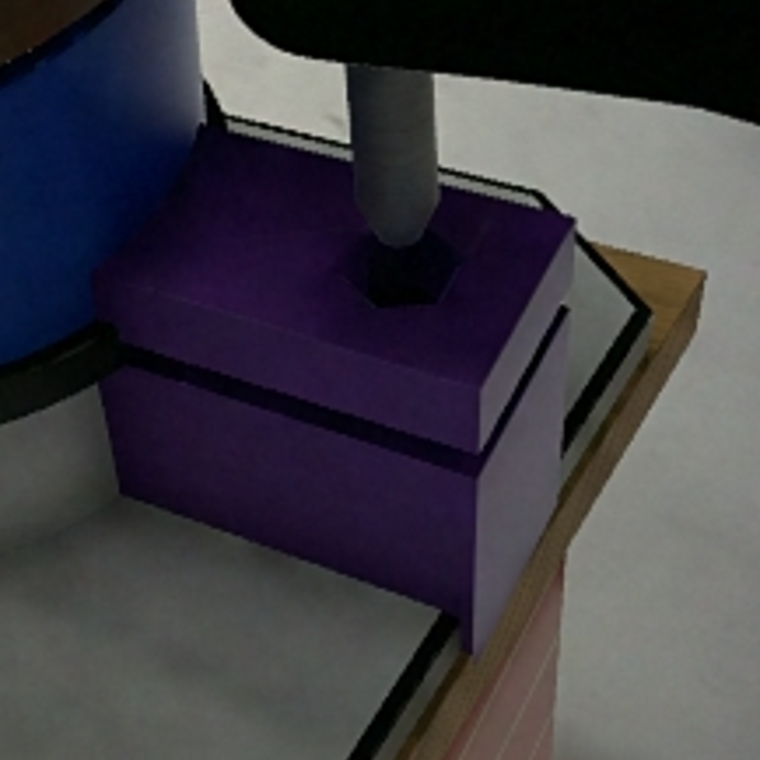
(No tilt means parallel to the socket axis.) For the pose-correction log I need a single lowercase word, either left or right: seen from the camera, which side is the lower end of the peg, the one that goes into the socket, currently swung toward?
right
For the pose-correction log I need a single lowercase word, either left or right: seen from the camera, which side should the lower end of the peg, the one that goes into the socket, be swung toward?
left
